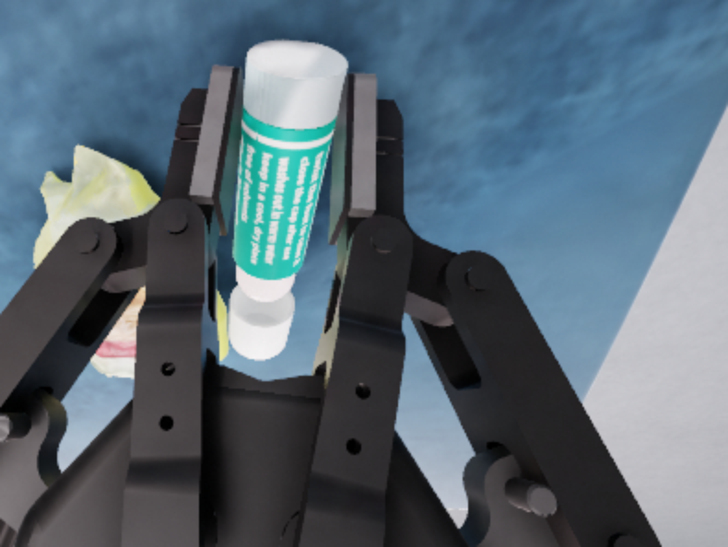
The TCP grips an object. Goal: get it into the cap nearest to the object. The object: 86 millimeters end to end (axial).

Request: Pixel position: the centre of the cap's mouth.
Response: [262, 300]

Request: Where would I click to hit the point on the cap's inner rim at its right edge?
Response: [290, 304]

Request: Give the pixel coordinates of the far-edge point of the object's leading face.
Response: [266, 266]

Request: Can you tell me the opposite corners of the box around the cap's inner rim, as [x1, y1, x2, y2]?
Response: [234, 280, 290, 323]

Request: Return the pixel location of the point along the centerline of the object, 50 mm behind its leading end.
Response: [279, 177]

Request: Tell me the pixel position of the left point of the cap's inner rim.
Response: [234, 297]

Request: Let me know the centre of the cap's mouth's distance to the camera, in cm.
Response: 17.7 cm

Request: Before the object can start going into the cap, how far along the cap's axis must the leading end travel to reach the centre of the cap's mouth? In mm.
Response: 8.2 mm

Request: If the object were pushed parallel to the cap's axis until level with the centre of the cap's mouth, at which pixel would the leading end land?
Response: [262, 297]

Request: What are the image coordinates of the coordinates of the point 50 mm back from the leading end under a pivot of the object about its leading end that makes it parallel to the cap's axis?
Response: [277, 176]

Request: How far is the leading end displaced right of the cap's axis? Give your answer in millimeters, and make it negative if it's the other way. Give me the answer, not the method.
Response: -0.3

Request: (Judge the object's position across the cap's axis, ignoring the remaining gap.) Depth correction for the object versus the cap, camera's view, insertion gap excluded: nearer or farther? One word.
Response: nearer

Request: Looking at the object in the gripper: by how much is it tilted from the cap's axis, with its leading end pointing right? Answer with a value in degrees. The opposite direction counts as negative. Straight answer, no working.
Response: -1
